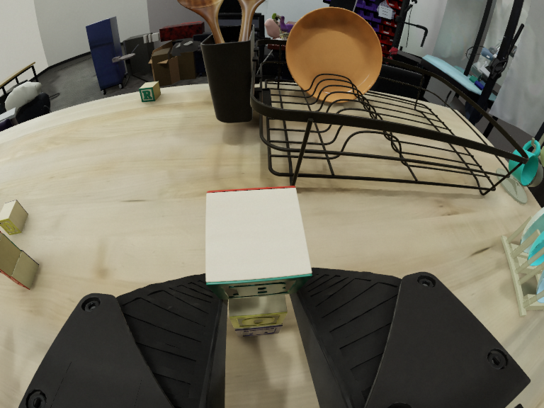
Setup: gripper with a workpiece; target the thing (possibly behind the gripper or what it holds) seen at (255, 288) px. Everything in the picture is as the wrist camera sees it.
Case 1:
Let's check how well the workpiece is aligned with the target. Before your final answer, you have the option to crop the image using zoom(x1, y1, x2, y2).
zoom(140, 170, 340, 370)
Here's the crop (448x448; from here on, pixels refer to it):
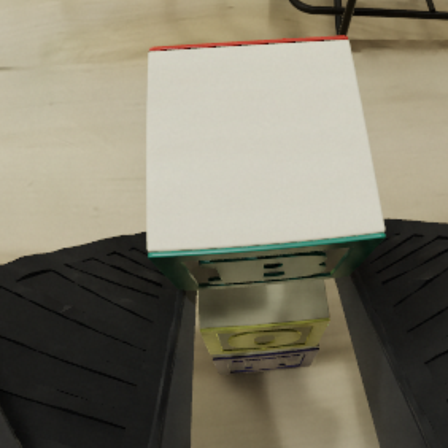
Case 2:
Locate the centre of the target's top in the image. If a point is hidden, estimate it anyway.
(259, 265)
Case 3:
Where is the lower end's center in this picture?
(256, 203)
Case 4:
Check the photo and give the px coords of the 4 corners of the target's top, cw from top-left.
(193, 211), (313, 203), (331, 321), (198, 332)
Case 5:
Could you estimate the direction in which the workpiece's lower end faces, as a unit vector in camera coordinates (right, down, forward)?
[-0.07, 0.51, 0.86]
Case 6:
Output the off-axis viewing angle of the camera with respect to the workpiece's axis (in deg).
17°
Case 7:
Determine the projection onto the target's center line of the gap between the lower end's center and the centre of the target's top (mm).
32.5 mm
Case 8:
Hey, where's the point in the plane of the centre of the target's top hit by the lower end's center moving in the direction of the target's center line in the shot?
(256, 265)
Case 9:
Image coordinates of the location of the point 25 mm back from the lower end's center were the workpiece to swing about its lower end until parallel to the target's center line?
(257, 122)
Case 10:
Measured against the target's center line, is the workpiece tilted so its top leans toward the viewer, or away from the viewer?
toward
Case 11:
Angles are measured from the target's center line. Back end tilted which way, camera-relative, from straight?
Toward the camera.
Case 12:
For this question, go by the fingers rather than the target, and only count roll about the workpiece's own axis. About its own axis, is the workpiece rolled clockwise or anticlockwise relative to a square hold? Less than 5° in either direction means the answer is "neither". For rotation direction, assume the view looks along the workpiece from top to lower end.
neither
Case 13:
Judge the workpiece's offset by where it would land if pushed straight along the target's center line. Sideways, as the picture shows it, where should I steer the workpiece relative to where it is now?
Further right
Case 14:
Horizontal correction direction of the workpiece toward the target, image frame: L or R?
R
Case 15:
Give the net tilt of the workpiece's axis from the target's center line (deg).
10°
